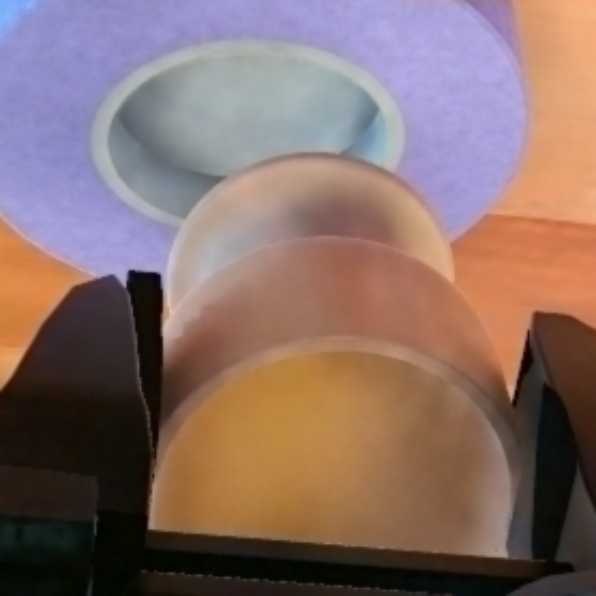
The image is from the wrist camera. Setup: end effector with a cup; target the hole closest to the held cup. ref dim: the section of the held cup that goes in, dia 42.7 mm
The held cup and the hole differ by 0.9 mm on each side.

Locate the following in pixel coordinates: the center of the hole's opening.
(248, 145)

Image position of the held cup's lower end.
(310, 281)

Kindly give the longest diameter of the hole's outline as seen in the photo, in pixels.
280 px

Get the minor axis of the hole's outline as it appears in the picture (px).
176 px

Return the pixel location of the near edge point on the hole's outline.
(244, 51)

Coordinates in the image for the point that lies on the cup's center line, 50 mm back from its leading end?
(331, 479)

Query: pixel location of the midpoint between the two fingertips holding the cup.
(336, 384)

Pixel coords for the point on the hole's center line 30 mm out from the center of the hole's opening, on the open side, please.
(251, 303)

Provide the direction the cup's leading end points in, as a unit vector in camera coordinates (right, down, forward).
[-0.08, -0.37, 0.93]

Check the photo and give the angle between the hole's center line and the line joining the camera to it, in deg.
51 degrees

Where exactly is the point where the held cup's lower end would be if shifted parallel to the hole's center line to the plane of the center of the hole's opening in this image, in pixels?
(304, 144)

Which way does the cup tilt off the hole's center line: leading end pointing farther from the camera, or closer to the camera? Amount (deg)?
farther, 27 degrees

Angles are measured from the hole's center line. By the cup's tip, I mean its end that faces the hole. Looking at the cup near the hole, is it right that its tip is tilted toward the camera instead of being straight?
No

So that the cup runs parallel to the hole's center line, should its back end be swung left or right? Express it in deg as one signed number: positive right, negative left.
-1

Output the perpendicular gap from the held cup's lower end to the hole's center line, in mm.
8.9 mm
